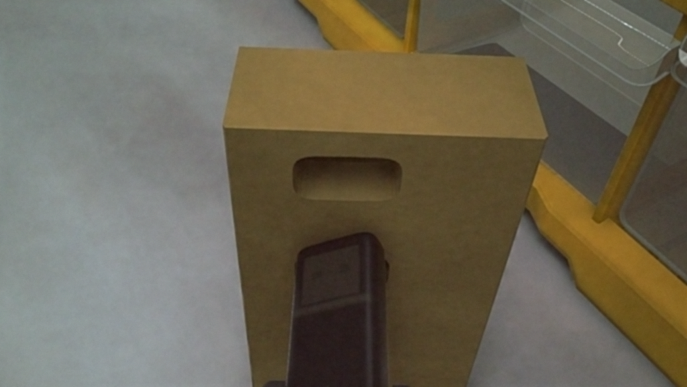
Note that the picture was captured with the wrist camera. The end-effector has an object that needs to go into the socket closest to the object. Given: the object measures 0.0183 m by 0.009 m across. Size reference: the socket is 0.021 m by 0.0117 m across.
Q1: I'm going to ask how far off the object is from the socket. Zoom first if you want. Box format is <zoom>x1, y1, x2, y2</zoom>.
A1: <zoom>210, 137, 460, 387</zoom>
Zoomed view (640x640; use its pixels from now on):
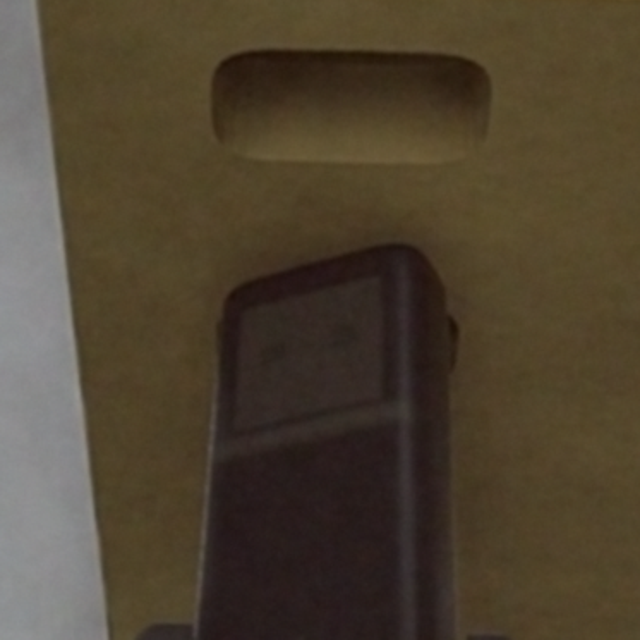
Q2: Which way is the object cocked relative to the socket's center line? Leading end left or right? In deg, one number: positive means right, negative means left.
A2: 0
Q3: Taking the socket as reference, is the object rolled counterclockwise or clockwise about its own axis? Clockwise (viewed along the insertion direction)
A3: Counterclockwise
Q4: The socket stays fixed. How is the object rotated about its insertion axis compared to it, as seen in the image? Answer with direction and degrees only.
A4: counterclockwise 24 degrees
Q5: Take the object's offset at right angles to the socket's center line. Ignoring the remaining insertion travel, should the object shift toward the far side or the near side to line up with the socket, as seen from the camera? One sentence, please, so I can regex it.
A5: It should shift toward the far side.
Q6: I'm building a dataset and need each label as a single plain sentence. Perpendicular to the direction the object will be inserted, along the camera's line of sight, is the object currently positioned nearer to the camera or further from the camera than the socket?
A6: It is positioned nearer to the camera.
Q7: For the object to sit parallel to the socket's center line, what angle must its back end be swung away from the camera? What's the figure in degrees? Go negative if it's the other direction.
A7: -1
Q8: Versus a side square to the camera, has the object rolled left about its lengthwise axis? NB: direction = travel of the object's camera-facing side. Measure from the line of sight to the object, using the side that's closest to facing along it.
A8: Yes
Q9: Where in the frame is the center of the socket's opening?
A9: (337, 345)
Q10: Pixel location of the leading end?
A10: (333, 287)
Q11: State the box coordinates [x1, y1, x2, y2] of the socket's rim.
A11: [215, 301, 459, 387]
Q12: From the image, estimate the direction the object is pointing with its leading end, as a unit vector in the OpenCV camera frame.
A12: [0.02, -0.72, 0.70]
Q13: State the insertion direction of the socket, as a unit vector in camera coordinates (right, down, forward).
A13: [0.01, -0.71, 0.71]
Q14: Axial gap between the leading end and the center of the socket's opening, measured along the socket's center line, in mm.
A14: 1.3 mm
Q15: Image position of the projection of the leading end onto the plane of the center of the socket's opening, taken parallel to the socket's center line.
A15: (334, 275)
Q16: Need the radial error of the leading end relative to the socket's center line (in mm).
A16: 9.3
